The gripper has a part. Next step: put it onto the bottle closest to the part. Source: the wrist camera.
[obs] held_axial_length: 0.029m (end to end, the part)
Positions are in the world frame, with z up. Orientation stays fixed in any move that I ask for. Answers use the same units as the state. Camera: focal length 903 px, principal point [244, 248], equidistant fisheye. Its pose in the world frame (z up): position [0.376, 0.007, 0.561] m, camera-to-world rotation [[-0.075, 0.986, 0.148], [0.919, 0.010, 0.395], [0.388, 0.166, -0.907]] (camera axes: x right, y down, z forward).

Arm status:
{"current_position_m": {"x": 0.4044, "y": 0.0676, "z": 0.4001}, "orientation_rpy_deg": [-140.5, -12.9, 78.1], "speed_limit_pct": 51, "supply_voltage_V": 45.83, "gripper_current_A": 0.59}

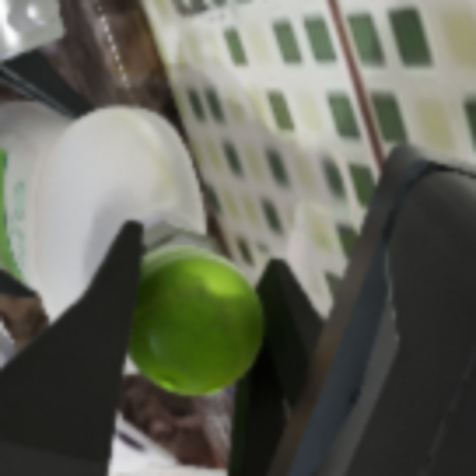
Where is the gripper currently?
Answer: {"x": 0.4044, "y": 0.0676, "z": 0.4001}
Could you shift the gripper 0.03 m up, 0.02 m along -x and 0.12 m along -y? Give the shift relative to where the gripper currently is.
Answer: {"x": -0.0200, "y": -0.1200, "z": 0.0300}
